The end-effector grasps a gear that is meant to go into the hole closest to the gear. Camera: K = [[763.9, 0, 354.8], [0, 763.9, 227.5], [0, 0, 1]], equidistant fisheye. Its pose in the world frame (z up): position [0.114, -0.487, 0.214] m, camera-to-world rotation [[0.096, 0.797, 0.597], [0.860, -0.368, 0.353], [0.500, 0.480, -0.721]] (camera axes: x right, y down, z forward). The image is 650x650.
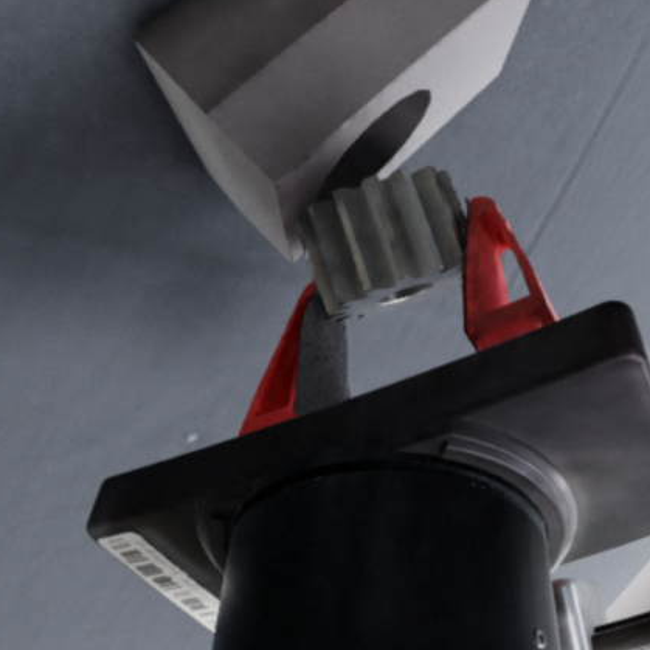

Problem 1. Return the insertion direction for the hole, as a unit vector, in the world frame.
[-0.50, -0.28, -0.82]

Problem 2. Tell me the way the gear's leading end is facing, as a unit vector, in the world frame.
[-0.60, 0.17, -0.78]

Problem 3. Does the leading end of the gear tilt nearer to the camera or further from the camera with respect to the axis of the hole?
further

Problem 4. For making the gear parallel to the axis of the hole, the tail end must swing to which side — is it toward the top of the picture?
yes

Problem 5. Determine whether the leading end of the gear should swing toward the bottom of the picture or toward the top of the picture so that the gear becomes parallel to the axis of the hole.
down

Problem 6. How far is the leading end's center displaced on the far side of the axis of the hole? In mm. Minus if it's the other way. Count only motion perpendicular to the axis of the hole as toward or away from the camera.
-0.9

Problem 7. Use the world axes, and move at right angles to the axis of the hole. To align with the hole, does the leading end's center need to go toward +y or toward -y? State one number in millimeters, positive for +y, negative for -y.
8.8

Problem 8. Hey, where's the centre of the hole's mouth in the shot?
(375, 150)

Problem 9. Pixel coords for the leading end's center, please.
(373, 201)

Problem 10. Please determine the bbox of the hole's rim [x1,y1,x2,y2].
[316, 89, 430, 209]

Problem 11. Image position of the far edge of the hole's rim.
(386, 164)

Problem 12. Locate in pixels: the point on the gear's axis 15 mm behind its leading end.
(391, 254)

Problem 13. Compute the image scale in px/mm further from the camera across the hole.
0.9

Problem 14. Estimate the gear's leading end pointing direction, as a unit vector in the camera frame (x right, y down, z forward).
[-0.31, -0.91, 0.26]

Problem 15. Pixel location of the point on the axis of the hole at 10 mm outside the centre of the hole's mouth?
(401, 176)

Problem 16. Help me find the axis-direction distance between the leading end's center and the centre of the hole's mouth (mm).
9.4

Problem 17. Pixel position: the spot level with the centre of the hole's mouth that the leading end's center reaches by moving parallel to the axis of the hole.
(348, 177)

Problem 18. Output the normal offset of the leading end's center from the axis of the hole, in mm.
10.1

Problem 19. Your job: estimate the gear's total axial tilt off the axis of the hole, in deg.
27
